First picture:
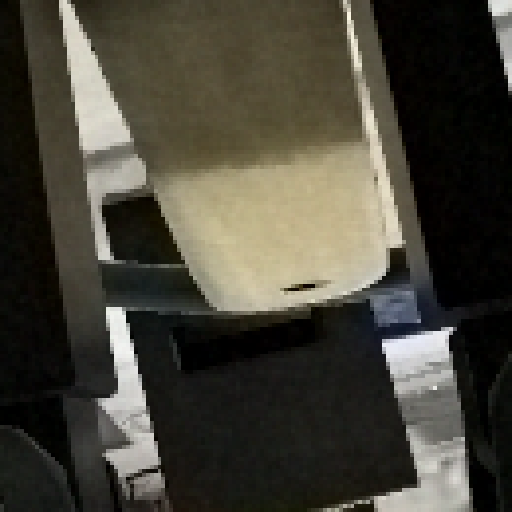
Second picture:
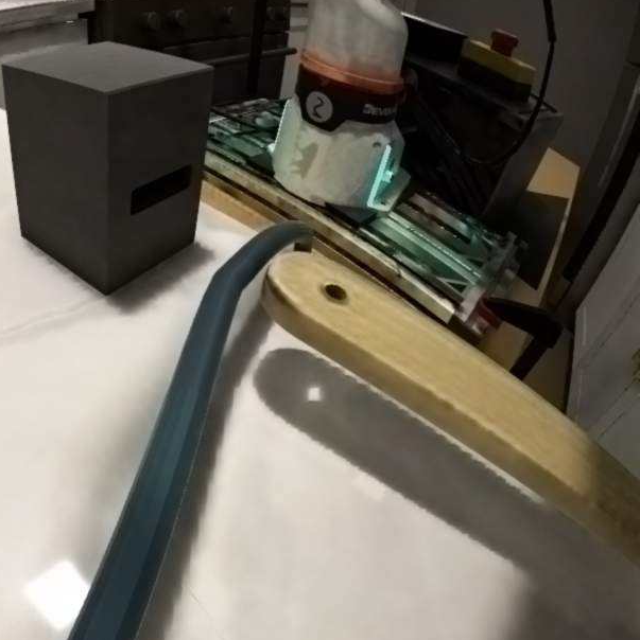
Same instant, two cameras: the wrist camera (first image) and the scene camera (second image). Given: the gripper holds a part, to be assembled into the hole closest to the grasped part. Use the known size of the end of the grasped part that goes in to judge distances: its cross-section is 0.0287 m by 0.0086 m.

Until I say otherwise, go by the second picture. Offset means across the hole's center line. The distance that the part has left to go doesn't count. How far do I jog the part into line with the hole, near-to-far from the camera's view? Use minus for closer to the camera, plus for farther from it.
+7.0 mm

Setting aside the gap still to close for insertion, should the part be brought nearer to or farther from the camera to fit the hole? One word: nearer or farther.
farther

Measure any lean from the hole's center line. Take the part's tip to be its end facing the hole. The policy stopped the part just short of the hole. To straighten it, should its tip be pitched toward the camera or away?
Its tip should be pitched away from the camera.

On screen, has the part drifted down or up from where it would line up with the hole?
Down

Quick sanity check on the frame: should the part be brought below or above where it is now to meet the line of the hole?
Above

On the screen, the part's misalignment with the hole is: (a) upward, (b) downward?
(b) downward
